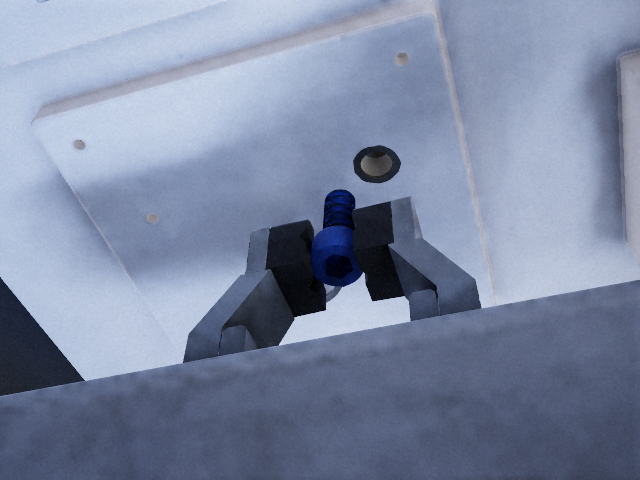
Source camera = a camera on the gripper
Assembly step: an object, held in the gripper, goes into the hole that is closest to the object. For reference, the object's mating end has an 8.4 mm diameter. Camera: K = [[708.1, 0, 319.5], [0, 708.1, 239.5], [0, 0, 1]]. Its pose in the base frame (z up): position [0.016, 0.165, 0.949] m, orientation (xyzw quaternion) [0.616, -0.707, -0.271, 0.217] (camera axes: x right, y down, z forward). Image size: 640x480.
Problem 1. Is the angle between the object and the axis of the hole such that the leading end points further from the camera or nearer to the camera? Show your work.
If it were straight, the object would be seen about 37° from end-on
It's seen about 34° from end-on
Its back end leans 37 - 34 = 3° nearer to the camera, so its leading end points further from the camera
Answer: Further
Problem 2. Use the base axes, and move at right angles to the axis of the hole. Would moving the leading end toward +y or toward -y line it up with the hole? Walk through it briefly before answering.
Move to the right ≈ 10.2 mm, along [-0.09, -1.00, 0.00]
Move further from the camera ≈ -3.3 mm, along [-1.00, 0.09, 0.00]
y: 10.2 × -1.0 + -3.3 × 0.09 = -10.5 mm
Answer: -y
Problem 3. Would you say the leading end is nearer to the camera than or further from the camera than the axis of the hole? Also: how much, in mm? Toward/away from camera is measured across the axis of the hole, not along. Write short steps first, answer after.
Leading end at [340, 201], hole at [376, 165]
Gap along the axis ≈ 11.6 mm
Pushed straight in, it lands at [340, 176]
Its miss has a component of 9.9 px further from the camera
Scale that way ≈ 2.95 px/mm
Offset = 9.9 / 2.95 = 3.4 mm
Answer: 3.4 mm further
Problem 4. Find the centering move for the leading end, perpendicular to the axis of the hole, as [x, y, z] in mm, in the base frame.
[2.4, -10.4, 0.0]
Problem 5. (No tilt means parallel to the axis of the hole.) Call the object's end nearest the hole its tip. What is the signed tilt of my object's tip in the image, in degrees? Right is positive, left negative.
2°
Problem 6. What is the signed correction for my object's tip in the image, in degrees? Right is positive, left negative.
-2°
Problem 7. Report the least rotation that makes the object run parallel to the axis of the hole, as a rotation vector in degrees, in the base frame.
[2, -4, 0]
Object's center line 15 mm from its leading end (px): [337, 234]
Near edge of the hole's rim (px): [376, 151]
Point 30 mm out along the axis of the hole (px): [380, 234]
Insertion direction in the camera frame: [0.03, -0.65, 0.76]
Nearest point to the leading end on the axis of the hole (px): [378, 189]
